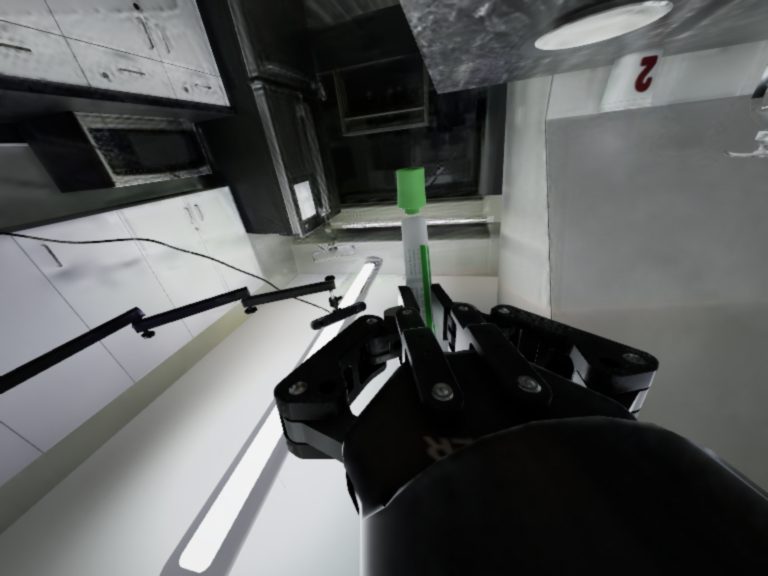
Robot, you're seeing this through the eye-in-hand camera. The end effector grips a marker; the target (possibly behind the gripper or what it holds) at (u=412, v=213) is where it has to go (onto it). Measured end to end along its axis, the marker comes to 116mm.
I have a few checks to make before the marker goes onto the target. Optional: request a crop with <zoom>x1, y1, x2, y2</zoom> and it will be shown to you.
<zoom>370, 190, 470, 290</zoom>
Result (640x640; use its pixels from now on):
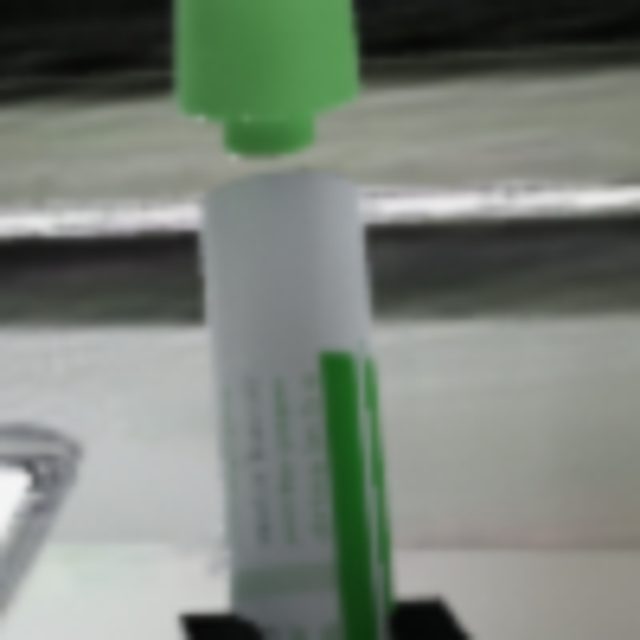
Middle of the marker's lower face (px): (278, 194)
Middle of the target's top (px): (269, 147)
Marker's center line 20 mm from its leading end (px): (293, 380)
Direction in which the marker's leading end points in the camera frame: [-0.07, -1.00, 0.06]
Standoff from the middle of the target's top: 5 mm
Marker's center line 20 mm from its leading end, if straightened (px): (286, 373)
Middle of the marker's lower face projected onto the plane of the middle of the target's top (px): (276, 146)
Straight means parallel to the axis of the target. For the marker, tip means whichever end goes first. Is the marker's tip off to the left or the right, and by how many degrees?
The left, 2°
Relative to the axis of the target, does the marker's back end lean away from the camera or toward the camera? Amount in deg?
32° toward
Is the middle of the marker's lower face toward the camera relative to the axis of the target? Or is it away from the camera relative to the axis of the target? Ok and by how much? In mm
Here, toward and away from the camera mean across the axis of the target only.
Unclear from this view: somewhere between 9 mm toward and 3 mm away. A closer look or another angle would help.
